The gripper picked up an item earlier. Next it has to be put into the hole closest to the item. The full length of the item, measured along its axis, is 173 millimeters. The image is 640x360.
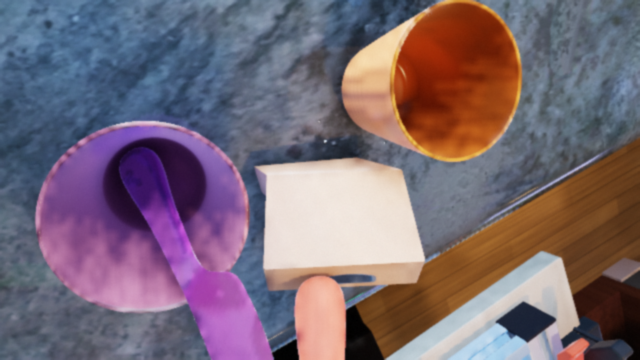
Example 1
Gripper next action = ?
Swing the item's rear end 3° away from the camera, pivoting on its leading end. Move the item 13.3 mm right and 5.7 mm away from the camera. Then slide it straight in.
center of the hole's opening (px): (348, 278)
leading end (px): (319, 278)
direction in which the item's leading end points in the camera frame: [-0.04, -0.71, 0.70]
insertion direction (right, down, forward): [-0.06, -0.75, 0.66]
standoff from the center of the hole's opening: 1.4 mm
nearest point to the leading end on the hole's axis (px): (348, 281)
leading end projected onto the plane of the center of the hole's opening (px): (319, 275)
